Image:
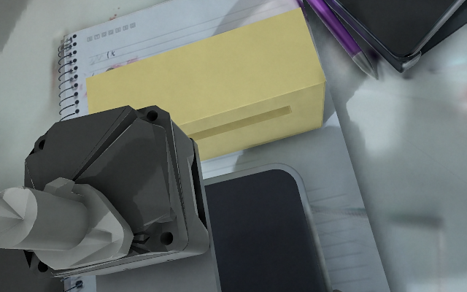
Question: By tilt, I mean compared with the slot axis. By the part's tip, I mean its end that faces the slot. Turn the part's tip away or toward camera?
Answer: away
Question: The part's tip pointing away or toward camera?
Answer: toward
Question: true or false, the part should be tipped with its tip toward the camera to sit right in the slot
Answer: false
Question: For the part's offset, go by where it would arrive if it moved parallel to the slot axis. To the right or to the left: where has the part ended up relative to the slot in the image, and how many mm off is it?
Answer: To the left, 4.5 mm
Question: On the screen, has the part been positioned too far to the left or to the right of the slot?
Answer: It has been positioned too far to the left.
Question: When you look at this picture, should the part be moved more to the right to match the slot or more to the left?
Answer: right
